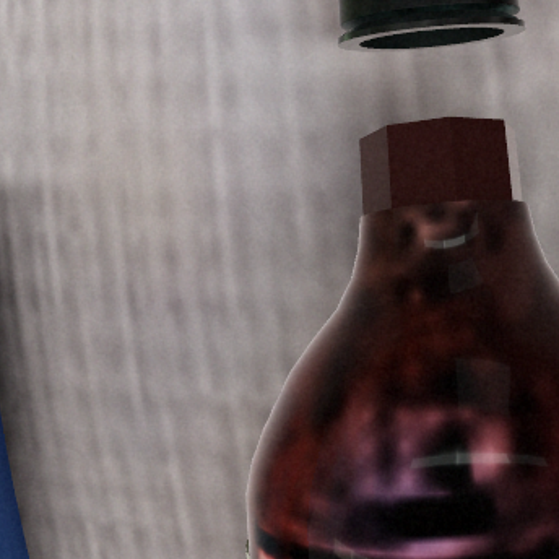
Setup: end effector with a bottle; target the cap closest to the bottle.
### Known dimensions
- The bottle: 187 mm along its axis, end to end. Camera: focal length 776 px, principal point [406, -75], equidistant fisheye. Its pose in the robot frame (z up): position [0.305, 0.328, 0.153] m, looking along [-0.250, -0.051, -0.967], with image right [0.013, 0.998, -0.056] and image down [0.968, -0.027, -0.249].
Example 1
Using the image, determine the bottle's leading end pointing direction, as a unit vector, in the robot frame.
[-0.97, -0.07, -0.24]
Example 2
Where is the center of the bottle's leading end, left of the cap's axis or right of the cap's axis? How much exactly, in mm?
Left, 0.4 mm
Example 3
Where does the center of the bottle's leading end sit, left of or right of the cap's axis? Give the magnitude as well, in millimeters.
Left, 0.4 mm
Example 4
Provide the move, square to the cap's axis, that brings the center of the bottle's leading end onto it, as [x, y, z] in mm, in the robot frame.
[0.0, 0.4, -1.8]
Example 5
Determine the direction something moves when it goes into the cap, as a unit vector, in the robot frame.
[-1.00, -0.07, -0.01]
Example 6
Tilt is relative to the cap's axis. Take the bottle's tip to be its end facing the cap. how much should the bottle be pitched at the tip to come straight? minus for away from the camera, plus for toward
+14°
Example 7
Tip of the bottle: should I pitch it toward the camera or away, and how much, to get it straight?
Toward, 14°
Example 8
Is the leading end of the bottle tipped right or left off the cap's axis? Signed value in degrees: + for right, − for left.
0
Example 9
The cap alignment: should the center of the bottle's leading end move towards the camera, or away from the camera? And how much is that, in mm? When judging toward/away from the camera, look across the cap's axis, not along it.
Away, 1.8 mm
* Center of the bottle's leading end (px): [438, 135]
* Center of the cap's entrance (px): [432, 39]
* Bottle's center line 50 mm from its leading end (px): [464, 461]
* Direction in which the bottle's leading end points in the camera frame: [-0.07, -0.87, 0.48]
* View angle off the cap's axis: 83 degrees
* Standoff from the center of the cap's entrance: 15.2 mm
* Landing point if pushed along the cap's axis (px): [429, 38]
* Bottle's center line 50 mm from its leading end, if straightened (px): [464, 440]
